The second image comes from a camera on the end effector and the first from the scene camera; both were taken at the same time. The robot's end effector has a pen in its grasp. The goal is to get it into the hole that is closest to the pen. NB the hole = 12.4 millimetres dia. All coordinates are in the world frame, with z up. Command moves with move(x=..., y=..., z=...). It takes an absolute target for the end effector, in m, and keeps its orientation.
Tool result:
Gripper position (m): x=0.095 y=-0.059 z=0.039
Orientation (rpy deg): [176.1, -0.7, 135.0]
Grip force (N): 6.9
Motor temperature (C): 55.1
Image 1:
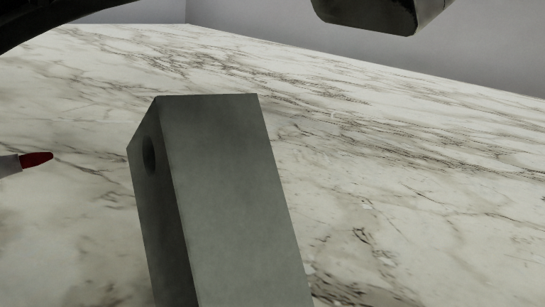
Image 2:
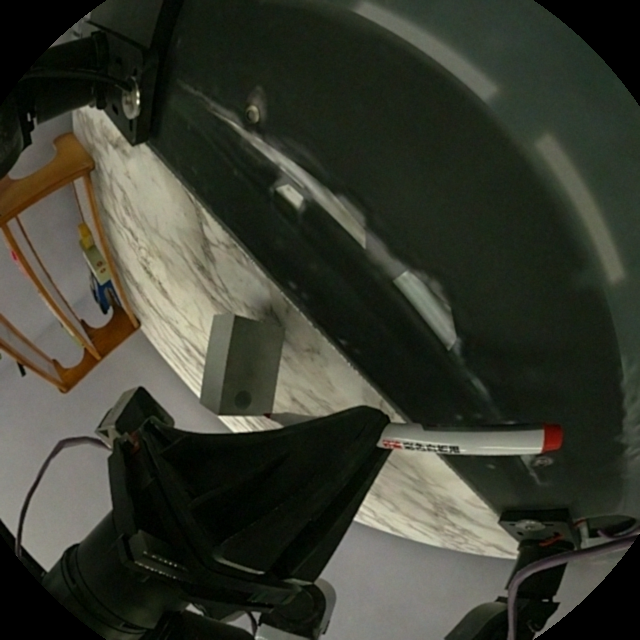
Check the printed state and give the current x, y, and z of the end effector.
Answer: x=0.095 y=-0.059 z=0.039
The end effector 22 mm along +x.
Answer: move(x=0.117, y=-0.059, z=0.039)
